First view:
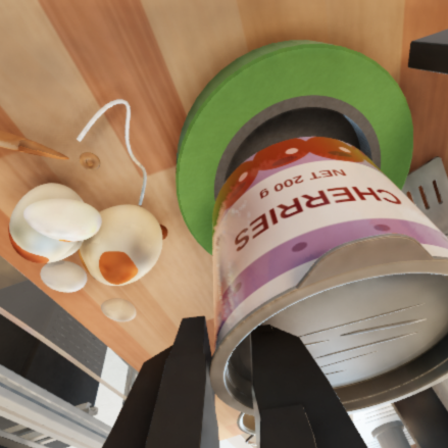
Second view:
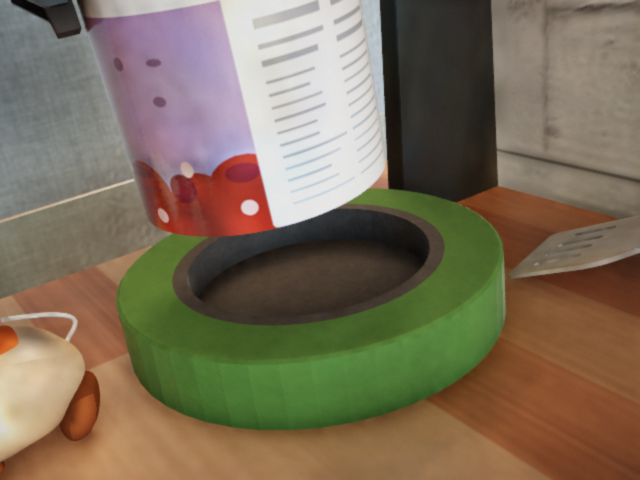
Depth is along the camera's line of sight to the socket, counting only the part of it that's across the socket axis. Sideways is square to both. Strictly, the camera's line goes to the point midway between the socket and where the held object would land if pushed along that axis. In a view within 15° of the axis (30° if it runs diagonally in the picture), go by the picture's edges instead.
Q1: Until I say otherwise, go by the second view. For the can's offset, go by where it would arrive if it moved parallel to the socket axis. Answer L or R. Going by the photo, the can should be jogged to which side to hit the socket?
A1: R
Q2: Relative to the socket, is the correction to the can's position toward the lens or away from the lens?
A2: Away from the lens
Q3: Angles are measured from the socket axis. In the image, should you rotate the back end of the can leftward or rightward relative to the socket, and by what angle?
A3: Rightward, 4°
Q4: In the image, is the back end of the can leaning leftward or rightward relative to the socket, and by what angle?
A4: Leftward, 4°
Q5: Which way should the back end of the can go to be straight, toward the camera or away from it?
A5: Away from the camera, by 3°.
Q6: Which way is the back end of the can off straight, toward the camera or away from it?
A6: Toward the camera, by 3°.
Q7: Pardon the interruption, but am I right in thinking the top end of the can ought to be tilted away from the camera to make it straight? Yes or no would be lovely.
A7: Yes
